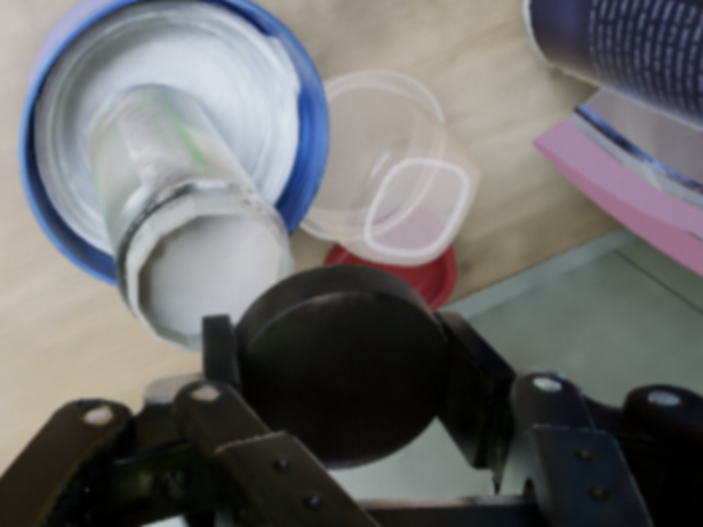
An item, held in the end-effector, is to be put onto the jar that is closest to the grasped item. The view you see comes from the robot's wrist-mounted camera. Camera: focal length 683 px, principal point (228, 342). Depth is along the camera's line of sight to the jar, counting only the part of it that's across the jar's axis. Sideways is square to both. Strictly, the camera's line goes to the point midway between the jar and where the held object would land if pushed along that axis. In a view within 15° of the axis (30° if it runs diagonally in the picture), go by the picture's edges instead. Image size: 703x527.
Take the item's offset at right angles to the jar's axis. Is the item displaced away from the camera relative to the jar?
Yes
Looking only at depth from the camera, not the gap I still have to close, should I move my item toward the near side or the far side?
Toward the near side.
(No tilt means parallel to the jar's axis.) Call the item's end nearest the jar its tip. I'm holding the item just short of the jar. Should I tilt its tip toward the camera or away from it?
Toward the camera.
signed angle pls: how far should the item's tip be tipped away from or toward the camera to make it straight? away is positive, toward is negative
-8°
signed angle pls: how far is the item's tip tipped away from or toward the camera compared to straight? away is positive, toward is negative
+8°
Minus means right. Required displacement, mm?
16.6 mm
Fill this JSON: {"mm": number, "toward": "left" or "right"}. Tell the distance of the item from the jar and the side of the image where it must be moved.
{"mm": 16.6, "toward": "left"}
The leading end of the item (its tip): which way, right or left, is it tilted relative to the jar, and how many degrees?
Right, 9°
